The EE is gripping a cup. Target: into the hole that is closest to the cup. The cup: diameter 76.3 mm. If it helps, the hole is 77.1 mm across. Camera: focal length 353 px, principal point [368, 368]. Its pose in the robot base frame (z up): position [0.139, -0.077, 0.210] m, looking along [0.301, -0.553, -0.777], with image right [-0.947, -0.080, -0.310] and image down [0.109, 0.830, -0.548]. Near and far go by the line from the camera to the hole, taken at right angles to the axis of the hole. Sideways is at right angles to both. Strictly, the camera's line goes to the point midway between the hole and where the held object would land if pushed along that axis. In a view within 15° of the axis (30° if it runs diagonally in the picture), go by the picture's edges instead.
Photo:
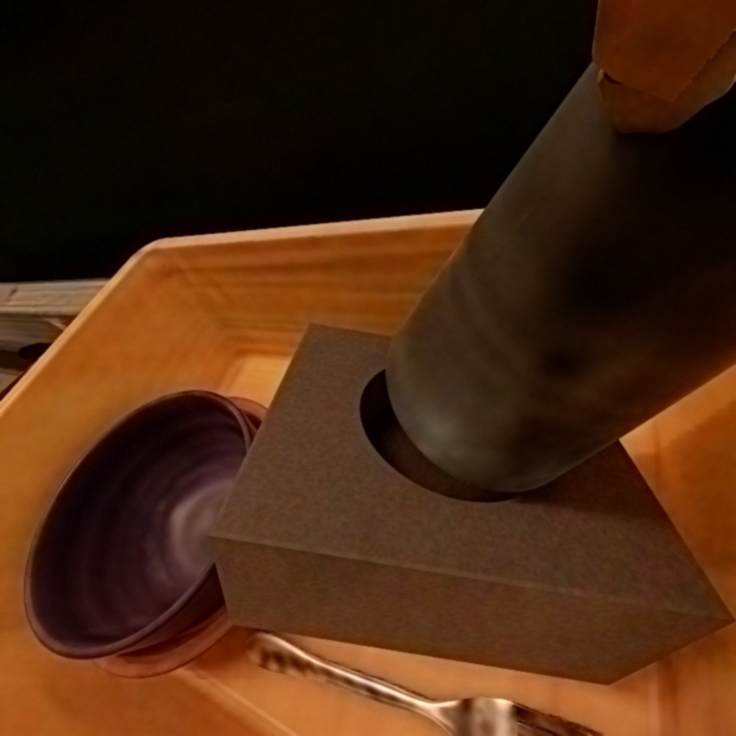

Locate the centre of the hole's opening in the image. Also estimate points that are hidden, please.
[453, 416]
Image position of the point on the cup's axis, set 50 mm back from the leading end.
[581, 290]
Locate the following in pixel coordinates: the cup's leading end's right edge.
[581, 436]
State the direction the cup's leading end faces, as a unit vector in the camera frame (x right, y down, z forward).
[-0.19, 0.49, 0.85]
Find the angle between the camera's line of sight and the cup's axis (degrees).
40 deg
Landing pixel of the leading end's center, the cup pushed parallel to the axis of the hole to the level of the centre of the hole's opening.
[468, 422]
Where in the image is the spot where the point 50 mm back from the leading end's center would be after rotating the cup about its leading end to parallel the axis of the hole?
[543, 246]
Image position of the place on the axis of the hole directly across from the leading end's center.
[467, 377]
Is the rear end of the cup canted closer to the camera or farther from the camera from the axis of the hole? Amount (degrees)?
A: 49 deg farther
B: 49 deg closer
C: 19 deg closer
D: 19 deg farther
C
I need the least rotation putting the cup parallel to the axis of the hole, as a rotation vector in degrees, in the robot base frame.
[20, 5, 11]
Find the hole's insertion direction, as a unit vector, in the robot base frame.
[0.39, 0.35, -0.85]
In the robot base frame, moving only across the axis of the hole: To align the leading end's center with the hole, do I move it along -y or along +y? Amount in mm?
-y, 2.3 mm
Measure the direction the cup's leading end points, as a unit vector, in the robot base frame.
[0.49, -0.05, -0.87]
